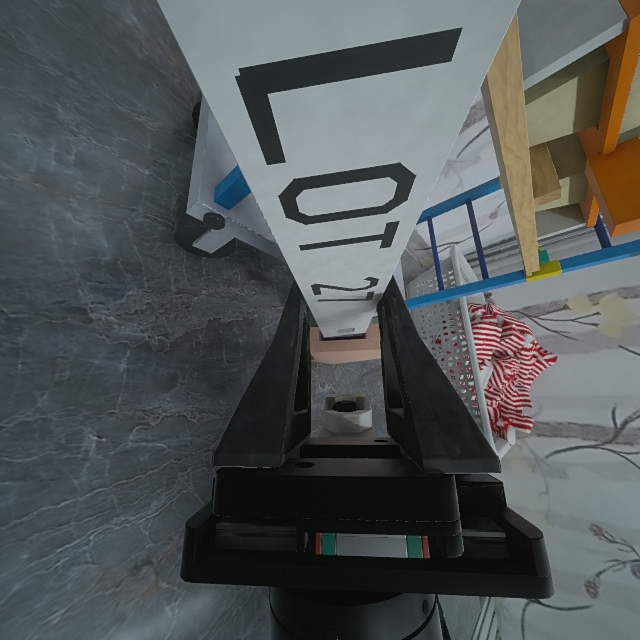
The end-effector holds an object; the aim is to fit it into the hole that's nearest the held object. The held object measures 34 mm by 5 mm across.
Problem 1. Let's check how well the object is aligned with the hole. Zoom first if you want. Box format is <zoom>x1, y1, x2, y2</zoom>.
<zoom>290, 260, 400, 370</zoom>
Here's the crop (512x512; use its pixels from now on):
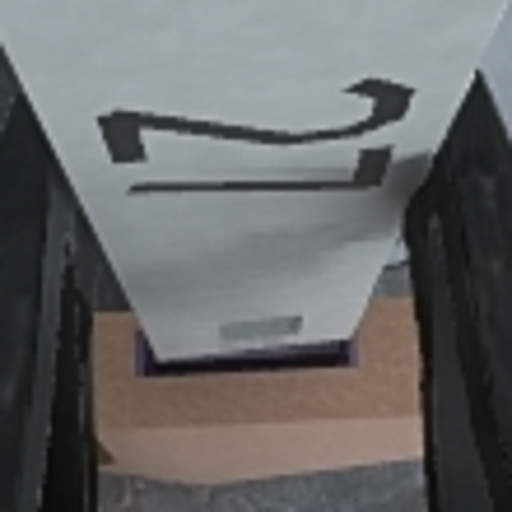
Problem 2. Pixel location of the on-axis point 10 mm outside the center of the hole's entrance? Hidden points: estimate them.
[243, 335]
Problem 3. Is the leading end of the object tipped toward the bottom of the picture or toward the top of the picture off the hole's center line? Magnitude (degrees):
Up, 5°
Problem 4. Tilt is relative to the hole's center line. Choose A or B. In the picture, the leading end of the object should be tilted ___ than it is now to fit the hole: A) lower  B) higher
A
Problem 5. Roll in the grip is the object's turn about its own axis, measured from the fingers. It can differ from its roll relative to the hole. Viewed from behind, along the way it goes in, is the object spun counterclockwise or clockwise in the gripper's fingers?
counterclockwise
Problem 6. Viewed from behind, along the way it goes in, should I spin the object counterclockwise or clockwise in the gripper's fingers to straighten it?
clockwise
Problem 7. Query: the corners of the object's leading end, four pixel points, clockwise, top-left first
[155, 332], [347, 310], [350, 338], [158, 360]
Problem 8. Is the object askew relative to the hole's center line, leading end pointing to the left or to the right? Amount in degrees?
Left, 1°
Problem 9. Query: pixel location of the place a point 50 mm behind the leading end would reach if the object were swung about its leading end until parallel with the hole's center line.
[244, 246]
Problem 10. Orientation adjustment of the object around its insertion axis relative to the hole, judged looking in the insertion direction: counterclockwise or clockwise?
clockwise
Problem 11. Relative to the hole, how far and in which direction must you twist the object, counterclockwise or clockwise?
Twist it 4° clockwise.
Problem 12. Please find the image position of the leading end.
[252, 335]
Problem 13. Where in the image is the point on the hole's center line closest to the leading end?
[242, 334]
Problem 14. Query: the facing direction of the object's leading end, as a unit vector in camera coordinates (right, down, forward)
[0.09, 0.21, 0.97]
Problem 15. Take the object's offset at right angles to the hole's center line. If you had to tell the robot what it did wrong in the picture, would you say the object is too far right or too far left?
I'd say it's too far right.
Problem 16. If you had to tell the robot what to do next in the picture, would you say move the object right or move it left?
I'd say move it left.
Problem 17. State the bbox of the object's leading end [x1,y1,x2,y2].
[155, 310, 350, 360]
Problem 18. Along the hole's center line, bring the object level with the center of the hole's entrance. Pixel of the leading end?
[253, 349]
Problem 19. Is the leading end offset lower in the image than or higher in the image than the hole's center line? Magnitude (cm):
Lower, 0.02 cm
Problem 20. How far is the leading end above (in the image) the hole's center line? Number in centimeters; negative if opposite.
-0.02
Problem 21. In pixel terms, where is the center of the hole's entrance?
[244, 348]
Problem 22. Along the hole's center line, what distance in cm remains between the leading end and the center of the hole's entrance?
Unclear when looking along the axis: probably 0.00 to 1.70 cm. A side view would settle it.
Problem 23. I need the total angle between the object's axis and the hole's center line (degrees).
5°
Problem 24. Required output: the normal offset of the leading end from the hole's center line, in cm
0.16 cm
